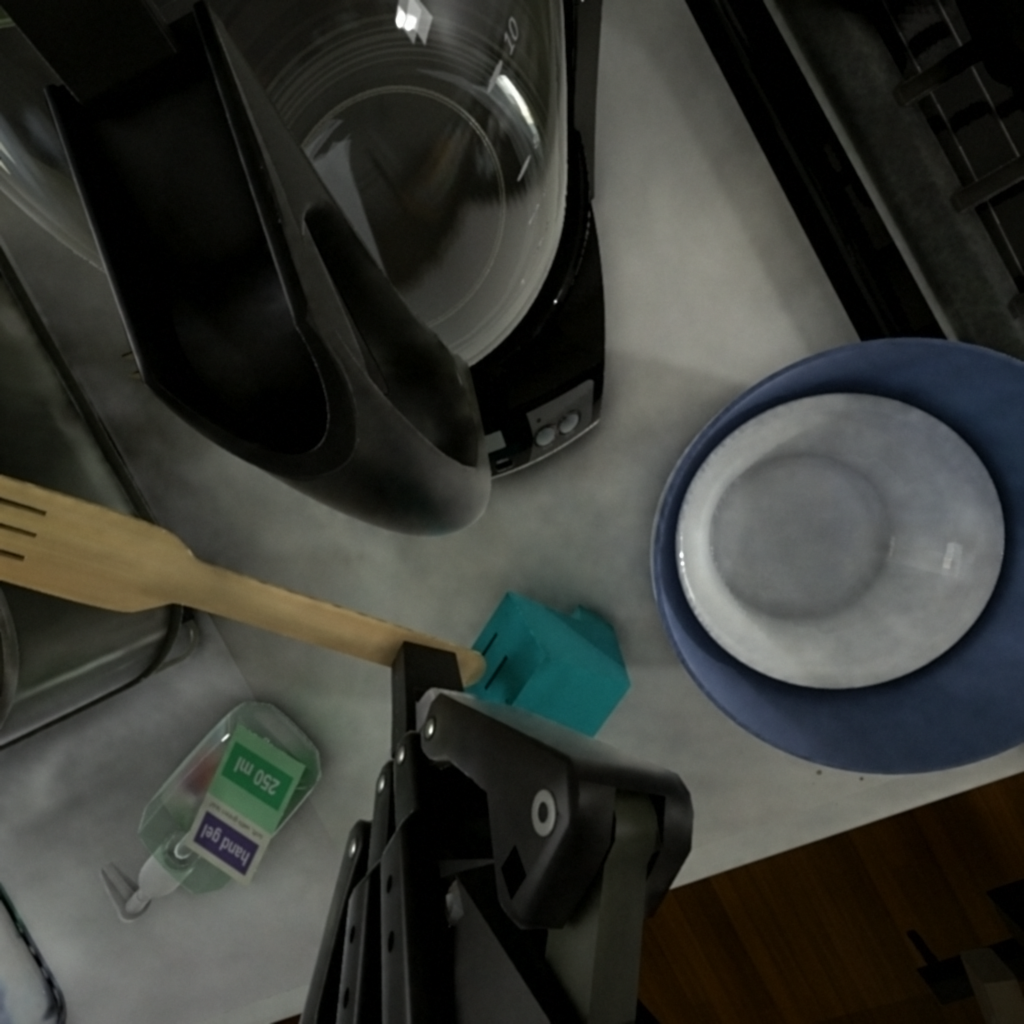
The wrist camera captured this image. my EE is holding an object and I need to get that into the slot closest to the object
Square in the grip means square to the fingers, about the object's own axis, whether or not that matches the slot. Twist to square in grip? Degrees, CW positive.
+9°
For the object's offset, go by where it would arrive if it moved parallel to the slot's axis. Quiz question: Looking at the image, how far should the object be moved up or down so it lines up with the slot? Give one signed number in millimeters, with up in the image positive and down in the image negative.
+2.1 mm
